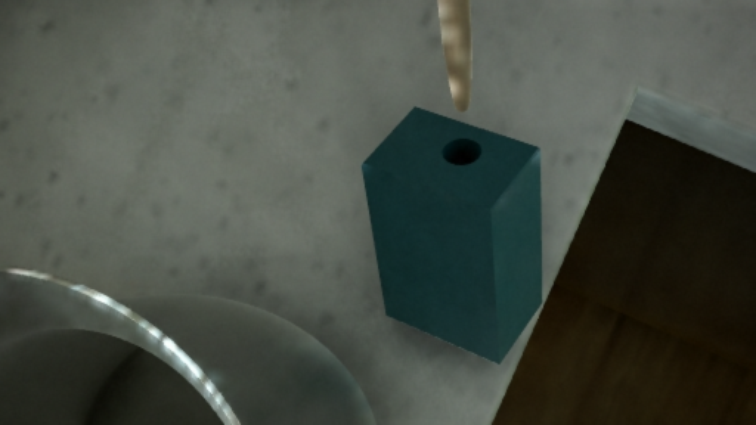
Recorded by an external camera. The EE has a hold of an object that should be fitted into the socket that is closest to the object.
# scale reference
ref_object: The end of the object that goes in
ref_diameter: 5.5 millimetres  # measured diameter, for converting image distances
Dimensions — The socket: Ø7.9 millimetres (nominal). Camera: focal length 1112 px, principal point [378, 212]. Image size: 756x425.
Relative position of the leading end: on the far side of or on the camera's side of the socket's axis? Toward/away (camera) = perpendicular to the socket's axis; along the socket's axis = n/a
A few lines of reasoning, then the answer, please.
Leading end at [462, 109], socket at [461, 151]
Gap along the axis ≈ 17.8 mm
Pushed straight in, it lands at [467, 180]
Its miss has a component of 29.1 px towards the camera
Scale that way ≈ 3.4 px/mm
Offset = 29.1 / 3.4 = 8.6 mm
So: camera's side
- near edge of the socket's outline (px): [462, 165]
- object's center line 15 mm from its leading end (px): [457, 42]
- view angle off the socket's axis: 48°
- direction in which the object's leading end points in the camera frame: [0.12, 0.72, 0.69]
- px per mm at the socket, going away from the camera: 3.3
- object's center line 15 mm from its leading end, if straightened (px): [457, 43]
